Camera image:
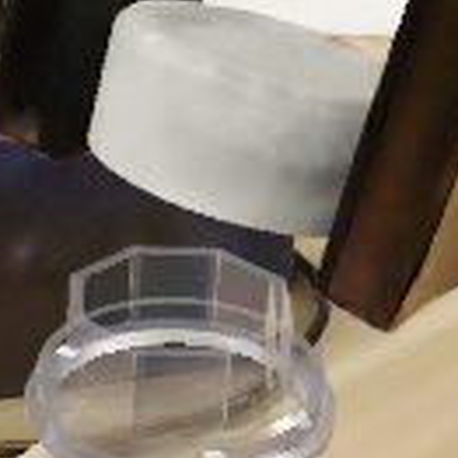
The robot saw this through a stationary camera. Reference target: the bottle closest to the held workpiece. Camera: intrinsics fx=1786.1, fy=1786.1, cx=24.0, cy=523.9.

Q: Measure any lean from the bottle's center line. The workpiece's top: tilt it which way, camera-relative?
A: Toward the camera.

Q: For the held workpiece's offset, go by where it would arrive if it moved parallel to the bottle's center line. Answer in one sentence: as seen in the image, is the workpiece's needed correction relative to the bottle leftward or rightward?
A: Its needed correction is leftward.

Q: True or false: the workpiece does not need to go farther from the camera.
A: False

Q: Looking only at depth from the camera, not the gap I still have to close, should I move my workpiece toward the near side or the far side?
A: Toward the far side.

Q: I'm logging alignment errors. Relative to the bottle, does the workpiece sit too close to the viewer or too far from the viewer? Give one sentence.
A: It sits too close to the viewer.

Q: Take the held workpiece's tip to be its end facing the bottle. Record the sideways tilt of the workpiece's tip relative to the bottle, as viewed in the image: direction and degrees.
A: Left, 13°

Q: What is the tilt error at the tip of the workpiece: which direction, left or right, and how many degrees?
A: Left, 13°
